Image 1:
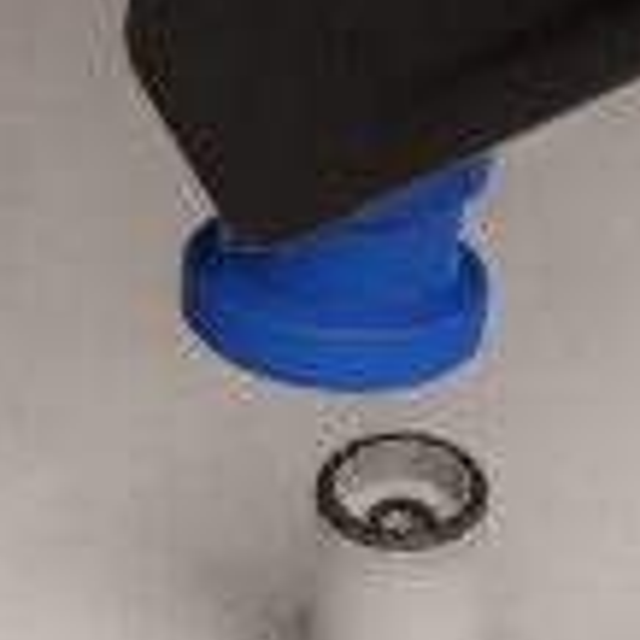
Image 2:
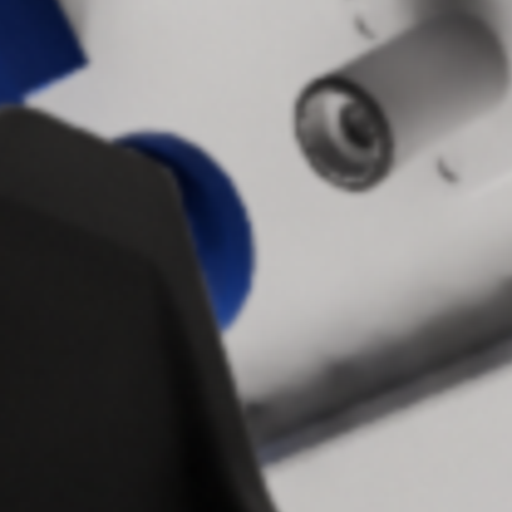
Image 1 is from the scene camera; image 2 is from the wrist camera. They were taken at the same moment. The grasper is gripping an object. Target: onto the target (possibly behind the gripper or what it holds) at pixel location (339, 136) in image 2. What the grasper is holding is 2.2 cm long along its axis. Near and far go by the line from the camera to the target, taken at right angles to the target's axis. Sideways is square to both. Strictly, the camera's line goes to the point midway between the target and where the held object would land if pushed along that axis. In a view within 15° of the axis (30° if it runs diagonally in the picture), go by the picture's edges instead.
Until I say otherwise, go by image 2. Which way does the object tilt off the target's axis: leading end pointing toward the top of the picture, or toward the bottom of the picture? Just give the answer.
down
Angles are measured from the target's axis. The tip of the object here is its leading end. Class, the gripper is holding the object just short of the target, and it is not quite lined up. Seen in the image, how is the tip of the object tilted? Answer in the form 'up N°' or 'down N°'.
down 4°
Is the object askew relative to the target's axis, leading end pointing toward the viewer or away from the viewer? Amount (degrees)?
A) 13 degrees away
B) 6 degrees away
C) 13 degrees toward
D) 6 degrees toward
A
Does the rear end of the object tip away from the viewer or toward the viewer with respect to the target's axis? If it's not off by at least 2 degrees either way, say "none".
toward
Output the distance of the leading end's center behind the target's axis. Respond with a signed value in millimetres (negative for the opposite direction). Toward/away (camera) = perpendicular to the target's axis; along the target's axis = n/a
+5.3
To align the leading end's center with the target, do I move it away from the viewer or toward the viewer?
toward
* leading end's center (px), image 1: x=330, y=323
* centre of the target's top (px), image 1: x=402, y=484
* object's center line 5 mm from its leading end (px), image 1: x=341, y=230
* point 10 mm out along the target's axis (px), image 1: x=405, y=326
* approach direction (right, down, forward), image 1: [0.00, 0.75, 0.66]
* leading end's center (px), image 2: x=164, y=239
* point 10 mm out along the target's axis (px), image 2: x=246, y=191
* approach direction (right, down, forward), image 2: [0.62, -0.24, 0.75]
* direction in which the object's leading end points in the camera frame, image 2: [0.50, -0.06, 0.86]
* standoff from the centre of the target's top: 13.5 mm
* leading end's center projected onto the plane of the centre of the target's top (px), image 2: x=291, y=163
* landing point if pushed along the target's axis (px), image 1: x=327, y=538
